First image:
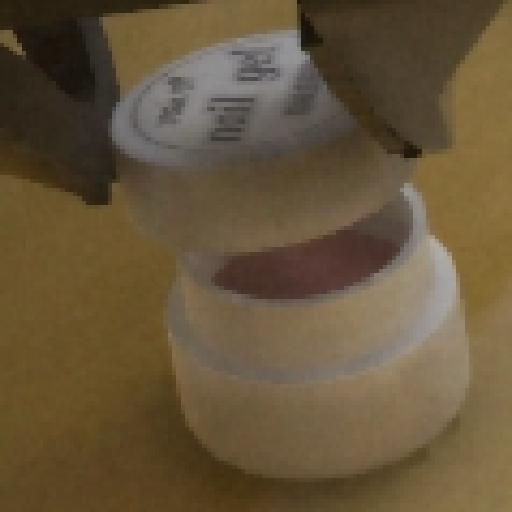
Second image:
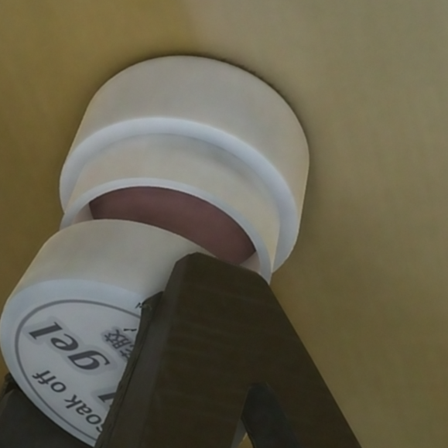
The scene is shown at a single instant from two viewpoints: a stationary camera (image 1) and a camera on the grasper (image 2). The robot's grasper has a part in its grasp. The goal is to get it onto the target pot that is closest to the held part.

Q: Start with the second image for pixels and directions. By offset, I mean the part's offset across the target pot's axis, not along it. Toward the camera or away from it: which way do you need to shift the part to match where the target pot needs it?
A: Toward

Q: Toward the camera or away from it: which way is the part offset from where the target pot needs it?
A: Away

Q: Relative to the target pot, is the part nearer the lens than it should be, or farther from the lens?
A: Farther

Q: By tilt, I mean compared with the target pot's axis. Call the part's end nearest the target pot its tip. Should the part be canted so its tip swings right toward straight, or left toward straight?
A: Left

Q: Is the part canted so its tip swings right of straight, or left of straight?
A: Right

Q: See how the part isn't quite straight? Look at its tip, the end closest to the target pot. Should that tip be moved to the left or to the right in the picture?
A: Left
